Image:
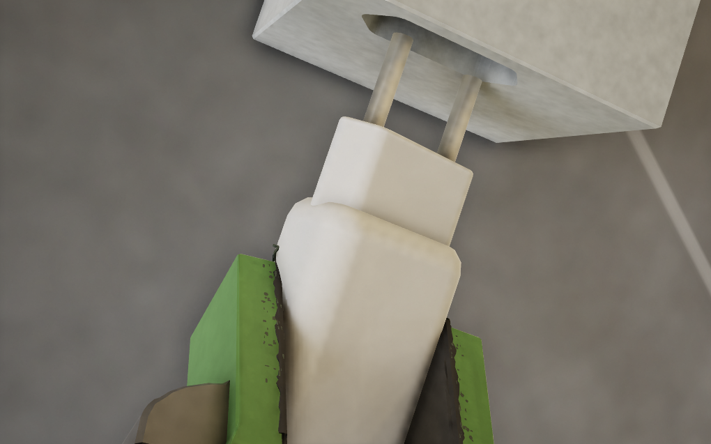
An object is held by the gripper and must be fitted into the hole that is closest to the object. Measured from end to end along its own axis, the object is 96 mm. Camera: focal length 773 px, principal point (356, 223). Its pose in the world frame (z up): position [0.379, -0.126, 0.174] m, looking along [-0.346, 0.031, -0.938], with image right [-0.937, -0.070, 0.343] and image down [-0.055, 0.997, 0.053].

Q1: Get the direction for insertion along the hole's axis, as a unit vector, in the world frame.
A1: [-0.27, -0.96, 0.00]

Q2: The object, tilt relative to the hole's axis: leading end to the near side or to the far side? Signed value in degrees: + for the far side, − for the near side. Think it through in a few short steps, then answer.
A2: If it were straight, the object would be seen about 73° from end-on
It's seen about 73° from end-on
Its rear end leans 73 - 73 = 0°
=> 0

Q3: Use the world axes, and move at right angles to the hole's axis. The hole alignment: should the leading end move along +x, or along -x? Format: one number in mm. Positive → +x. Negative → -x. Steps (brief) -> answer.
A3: Move right ≈ 0.1 mm, along [-0.89, 0.25, 0.37]
Move to the far side ≈ -3.5 mm, along [-0.36, 0.10, -0.93]
x: 0.1 × -0.89 + -3.5 × -0.36 = 1.2 mm
=> 1.2

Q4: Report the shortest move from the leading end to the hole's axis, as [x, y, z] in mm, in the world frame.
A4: [1.2, -0.3, 3.3]

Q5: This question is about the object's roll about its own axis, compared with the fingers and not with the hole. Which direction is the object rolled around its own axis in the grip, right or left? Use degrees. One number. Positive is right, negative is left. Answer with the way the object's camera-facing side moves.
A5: 15

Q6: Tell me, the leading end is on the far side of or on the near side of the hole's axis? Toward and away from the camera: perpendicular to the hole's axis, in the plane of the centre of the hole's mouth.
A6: far side

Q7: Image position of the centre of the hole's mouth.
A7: (442, 51)

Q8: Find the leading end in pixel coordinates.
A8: (439, 58)

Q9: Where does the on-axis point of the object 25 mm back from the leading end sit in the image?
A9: (395, 186)

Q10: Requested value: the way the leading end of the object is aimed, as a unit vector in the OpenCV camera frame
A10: [0.32, -0.94, 0.06]

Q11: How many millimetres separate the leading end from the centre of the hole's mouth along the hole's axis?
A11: 0.4 mm

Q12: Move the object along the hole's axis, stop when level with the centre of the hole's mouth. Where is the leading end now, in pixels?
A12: (439, 56)
